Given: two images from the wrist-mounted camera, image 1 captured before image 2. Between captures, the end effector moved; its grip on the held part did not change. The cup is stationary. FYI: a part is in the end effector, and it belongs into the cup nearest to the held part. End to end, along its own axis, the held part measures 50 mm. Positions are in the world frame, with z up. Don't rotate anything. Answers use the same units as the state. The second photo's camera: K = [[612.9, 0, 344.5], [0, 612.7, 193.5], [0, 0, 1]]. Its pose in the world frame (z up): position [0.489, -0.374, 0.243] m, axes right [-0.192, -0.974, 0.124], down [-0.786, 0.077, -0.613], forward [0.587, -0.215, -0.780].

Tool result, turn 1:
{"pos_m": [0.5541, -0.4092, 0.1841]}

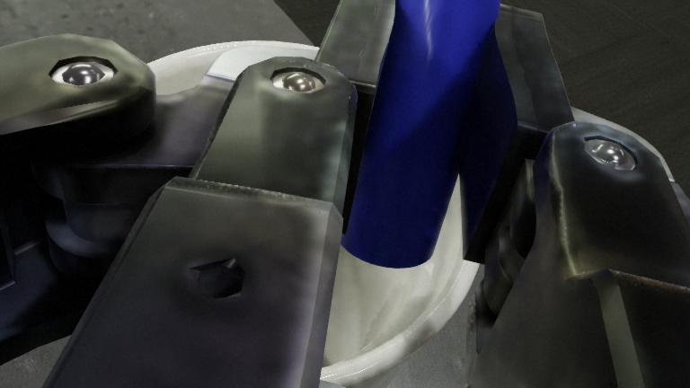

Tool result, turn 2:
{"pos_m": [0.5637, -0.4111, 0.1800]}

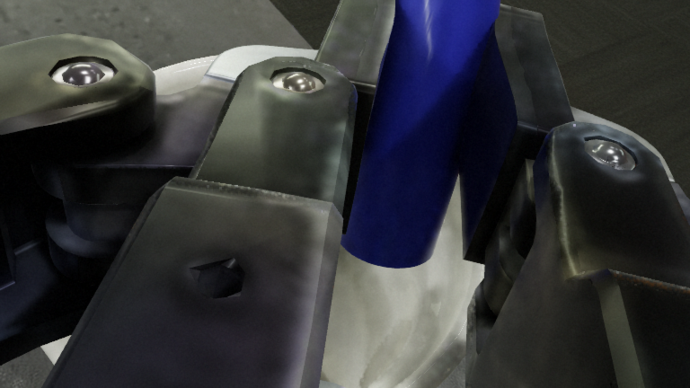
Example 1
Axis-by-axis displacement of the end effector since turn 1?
[0.0096, -0.0019, -0.0041]
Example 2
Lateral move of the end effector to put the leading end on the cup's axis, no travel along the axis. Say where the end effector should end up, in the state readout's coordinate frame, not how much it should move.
[0.5786, -0.3927, 0.1800]
